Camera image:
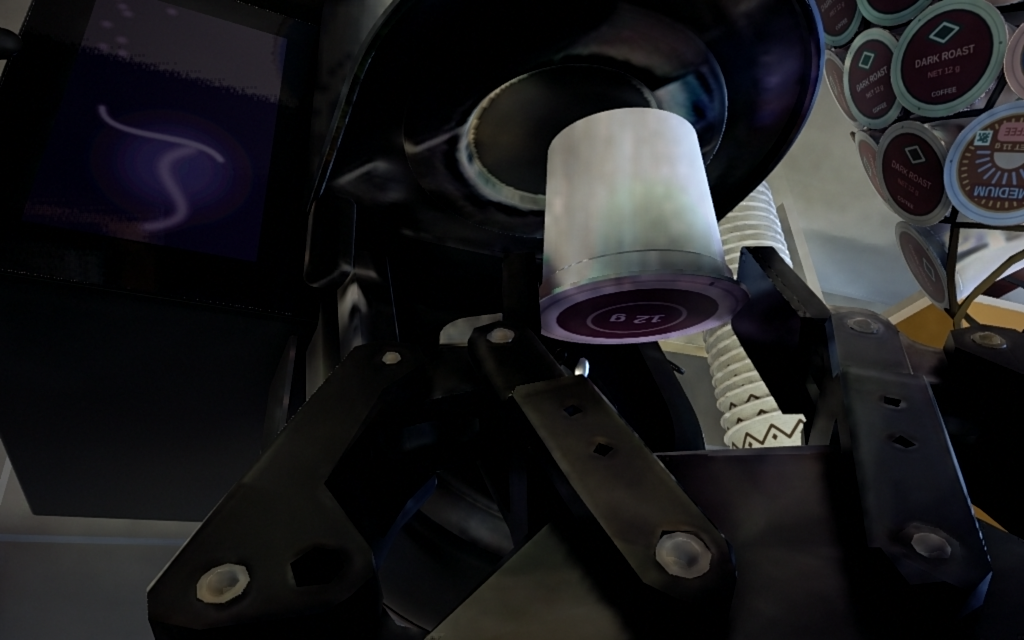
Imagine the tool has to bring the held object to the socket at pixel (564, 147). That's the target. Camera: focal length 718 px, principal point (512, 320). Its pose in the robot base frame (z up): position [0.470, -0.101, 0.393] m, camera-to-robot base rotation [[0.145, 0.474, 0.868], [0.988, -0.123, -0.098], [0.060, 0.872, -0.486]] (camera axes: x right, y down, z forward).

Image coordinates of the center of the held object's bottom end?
(621, 147)
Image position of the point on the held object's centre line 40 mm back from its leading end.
(635, 298)
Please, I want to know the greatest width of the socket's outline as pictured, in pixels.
208 px
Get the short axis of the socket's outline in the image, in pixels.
142 px
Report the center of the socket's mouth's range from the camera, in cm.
19.6 cm
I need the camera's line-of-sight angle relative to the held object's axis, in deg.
59.6°
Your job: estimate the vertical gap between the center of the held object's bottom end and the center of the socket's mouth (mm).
8 mm
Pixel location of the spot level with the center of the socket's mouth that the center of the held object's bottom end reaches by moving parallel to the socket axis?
(616, 123)
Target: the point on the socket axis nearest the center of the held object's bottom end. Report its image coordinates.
(567, 171)
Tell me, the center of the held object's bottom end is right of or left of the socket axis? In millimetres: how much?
Right, 14 mm
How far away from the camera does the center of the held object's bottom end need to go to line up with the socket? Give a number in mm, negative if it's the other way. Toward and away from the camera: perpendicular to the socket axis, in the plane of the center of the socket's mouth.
+5
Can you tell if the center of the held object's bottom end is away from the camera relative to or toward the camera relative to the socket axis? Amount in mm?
Toward, 5 mm
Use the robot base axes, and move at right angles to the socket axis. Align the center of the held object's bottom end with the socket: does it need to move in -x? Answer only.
No
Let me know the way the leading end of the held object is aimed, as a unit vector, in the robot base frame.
[-0.19, 0.05, -0.98]
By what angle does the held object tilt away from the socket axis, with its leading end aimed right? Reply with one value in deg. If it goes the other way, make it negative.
+3.5
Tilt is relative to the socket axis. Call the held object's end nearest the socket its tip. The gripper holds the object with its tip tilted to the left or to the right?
The tip is tilted to the right.
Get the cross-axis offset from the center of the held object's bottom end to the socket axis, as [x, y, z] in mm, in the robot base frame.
[6.0, -13.9, 0.0]
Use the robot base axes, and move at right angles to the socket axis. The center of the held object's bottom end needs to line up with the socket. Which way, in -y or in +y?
-y
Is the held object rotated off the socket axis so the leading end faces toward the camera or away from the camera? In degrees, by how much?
Toward, 11.0°
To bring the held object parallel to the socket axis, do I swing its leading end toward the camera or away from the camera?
Away
